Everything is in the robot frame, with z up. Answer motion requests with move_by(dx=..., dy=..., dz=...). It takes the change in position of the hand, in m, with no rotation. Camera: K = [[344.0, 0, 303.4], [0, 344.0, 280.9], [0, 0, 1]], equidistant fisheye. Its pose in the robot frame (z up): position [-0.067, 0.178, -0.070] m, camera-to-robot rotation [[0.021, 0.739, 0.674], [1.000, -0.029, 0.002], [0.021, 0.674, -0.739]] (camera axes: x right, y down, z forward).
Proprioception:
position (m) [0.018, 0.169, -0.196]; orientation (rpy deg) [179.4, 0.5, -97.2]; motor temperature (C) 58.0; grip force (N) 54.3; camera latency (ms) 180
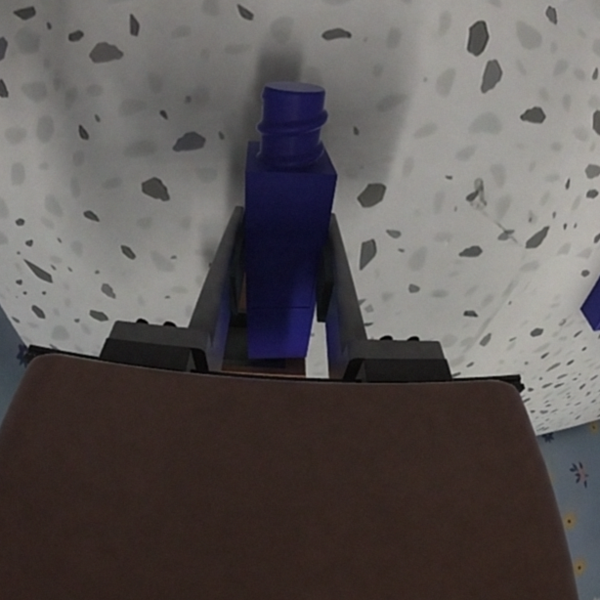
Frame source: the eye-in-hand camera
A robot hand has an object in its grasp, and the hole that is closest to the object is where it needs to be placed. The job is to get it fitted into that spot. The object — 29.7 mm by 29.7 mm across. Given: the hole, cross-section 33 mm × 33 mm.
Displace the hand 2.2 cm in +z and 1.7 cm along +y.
move_by(dx=0.000, dy=0.017, dz=0.022)
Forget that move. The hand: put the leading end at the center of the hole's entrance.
move_by(dx=0.000, dy=-0.015, dz=0.000)
